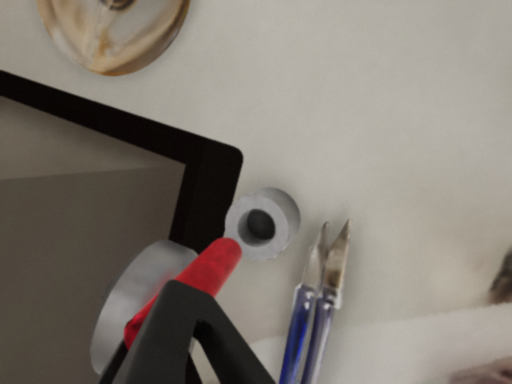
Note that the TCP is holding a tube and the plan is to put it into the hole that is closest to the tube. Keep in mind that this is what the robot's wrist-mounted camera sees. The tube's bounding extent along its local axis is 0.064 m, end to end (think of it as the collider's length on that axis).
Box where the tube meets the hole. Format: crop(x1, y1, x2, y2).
crop(170, 160, 310, 300)
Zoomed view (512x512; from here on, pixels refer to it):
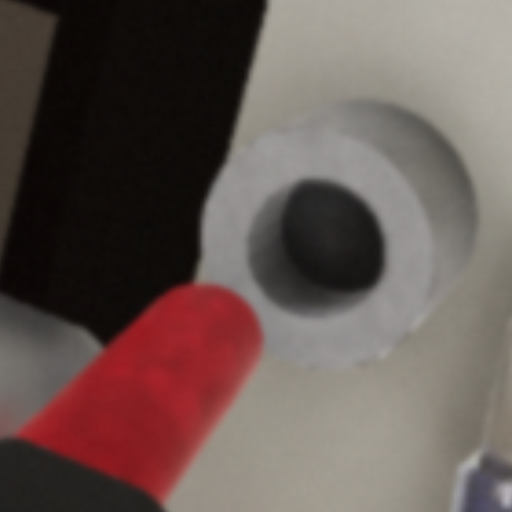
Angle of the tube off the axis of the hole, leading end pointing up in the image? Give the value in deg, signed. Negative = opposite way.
4.0
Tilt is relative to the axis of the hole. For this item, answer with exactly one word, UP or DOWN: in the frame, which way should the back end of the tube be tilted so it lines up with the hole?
UP
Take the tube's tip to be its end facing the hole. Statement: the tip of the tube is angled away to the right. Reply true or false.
false
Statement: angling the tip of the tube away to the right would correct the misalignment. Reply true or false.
true
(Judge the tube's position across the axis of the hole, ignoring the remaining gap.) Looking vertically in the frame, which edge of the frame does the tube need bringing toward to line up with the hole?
The top edge
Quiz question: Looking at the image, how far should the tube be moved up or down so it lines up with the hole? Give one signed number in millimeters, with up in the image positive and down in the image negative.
+2 mm
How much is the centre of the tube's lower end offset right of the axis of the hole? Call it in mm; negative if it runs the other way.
-1
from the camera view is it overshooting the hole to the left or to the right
to the left
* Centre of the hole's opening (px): (314, 249)
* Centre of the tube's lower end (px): (203, 339)
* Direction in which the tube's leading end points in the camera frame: [0.25, -0.24, 0.94]
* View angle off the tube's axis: 29.0°
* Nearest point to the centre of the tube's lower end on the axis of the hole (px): (211, 325)
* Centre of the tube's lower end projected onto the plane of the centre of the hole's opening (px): (307, 262)
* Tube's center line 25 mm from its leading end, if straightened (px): (90, 423)
